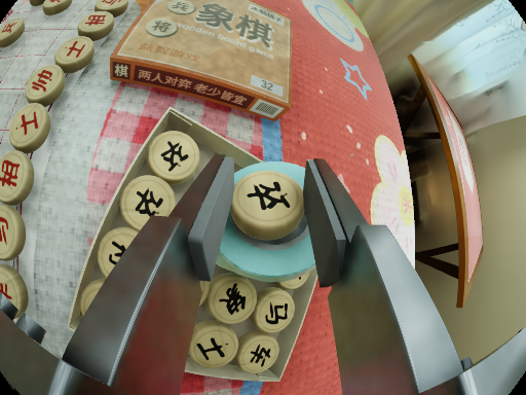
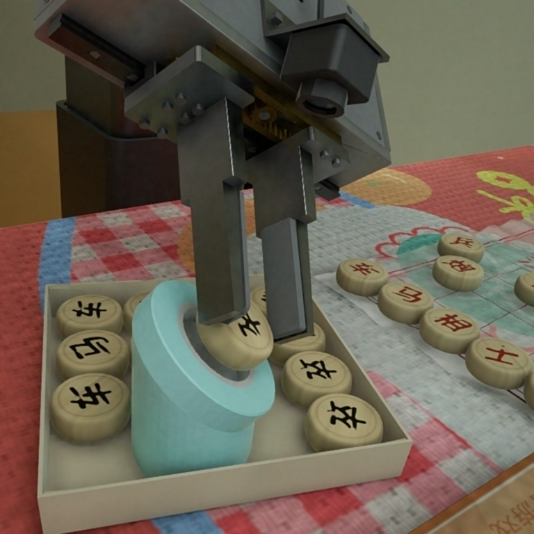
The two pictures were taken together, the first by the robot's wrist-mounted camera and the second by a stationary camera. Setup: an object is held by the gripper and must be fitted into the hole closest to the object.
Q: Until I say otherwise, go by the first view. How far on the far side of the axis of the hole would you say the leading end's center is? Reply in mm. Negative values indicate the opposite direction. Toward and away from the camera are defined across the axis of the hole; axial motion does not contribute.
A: -1.6
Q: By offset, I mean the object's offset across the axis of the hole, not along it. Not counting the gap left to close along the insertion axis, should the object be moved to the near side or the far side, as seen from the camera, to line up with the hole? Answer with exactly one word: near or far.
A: far
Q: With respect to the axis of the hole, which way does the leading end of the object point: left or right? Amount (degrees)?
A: left, 5°
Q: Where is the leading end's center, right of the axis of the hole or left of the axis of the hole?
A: left
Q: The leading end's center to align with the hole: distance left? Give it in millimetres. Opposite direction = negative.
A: -2.9
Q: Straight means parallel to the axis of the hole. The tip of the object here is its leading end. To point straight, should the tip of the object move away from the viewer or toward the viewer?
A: away
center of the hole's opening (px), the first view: (273,210)
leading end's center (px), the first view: (266,212)
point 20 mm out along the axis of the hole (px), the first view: (273,180)
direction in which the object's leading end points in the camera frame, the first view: [-0.02, 0.63, 0.78]
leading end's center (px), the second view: (224,338)
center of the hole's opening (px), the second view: (217,343)
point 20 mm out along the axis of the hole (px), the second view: (259,306)
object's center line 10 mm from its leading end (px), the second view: (243,322)
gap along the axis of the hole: 1.5 mm
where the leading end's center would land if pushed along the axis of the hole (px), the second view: (221,340)
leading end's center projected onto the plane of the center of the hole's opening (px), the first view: (266,213)
